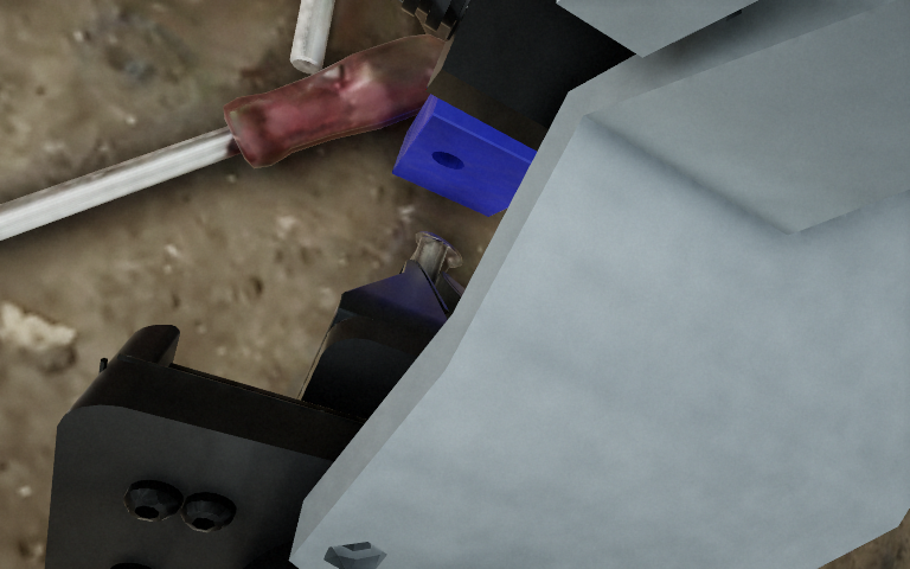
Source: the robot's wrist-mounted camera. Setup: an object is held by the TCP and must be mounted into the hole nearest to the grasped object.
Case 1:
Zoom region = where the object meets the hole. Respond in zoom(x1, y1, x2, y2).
zoom(360, 120, 530, 290)
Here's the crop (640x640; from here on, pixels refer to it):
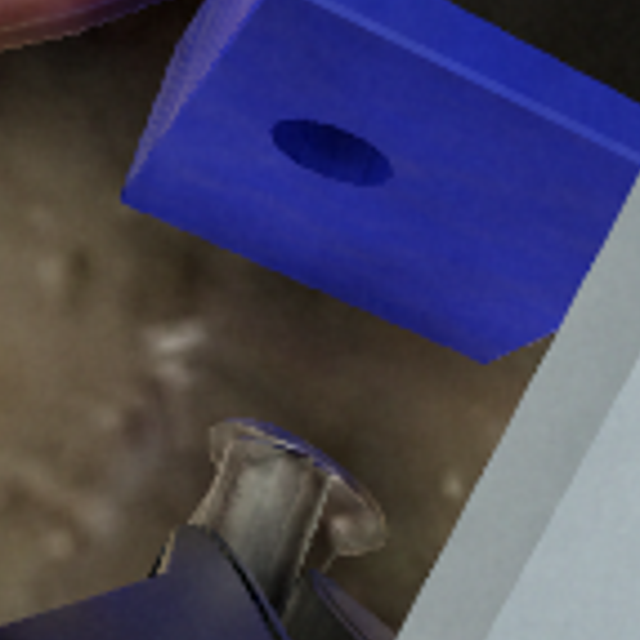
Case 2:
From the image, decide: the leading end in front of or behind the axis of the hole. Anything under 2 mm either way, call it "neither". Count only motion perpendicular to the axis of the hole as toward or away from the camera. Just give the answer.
Behind
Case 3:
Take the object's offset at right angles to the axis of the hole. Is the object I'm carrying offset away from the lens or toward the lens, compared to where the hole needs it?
It's offset away from the lens.
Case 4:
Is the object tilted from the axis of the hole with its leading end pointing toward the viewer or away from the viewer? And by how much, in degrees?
0°
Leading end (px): [282, 456]
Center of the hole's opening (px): [331, 153]
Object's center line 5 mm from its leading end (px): [264, 506]
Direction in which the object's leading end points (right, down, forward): [0.32, -0.93, 0.16]
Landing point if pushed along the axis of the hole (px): [377, 186]
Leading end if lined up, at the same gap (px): [232, 429]
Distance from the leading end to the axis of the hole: 6.2 mm
